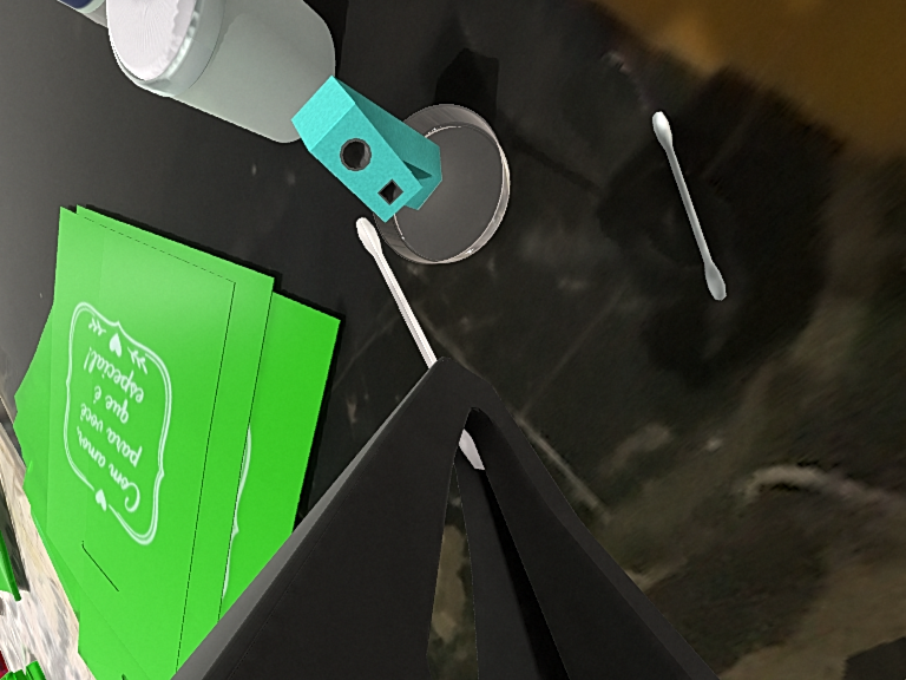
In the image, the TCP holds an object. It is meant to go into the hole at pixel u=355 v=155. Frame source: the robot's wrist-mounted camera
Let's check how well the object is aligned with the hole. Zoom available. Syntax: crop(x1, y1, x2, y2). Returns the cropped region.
crop(230, 100, 460, 330)
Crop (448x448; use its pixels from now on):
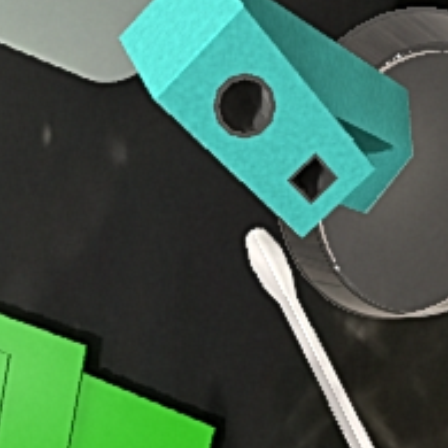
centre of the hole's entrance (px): (245, 106)
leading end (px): (254, 233)
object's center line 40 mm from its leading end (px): (352, 428)
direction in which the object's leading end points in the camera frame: [-0.42, -0.76, 0.50]
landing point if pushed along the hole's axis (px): (203, 149)
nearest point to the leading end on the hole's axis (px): (302, 187)
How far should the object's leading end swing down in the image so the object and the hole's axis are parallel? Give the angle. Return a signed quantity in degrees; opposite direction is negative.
3
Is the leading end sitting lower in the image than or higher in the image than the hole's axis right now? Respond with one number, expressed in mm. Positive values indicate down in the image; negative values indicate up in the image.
5
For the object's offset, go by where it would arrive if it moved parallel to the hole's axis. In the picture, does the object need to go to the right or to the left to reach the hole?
It needs to go to the right.
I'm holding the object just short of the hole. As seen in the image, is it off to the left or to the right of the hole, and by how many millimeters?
To the left, 8 mm
